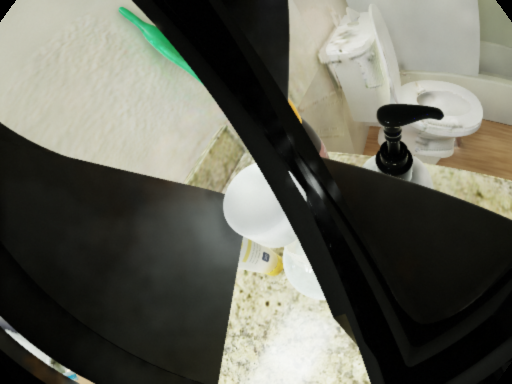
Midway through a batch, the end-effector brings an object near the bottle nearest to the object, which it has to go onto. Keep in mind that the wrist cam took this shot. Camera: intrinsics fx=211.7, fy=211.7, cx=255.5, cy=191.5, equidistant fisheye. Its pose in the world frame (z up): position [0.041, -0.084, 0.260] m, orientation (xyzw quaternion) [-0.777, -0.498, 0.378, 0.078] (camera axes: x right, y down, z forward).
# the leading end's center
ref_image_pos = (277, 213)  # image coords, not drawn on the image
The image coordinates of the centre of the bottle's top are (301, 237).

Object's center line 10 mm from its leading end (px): (266, 204)
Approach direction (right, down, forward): [0.51, 0.50, 0.70]
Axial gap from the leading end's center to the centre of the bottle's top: 31.0 mm
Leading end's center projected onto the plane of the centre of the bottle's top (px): (302, 237)
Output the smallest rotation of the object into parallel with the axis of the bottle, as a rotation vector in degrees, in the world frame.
[1, -7, 0]
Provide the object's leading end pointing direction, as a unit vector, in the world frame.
[-0.12, -0.01, -0.99]
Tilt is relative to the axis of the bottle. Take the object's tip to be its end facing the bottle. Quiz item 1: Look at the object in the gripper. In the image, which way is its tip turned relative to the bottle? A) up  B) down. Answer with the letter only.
A
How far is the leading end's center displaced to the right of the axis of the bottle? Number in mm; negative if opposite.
0.4
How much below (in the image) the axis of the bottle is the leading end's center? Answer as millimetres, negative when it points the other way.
0.5
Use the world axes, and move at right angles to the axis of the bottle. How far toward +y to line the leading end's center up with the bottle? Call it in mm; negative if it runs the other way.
-0.2
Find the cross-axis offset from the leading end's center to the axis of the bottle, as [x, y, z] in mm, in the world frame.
[-0.6, -0.2, 0.0]
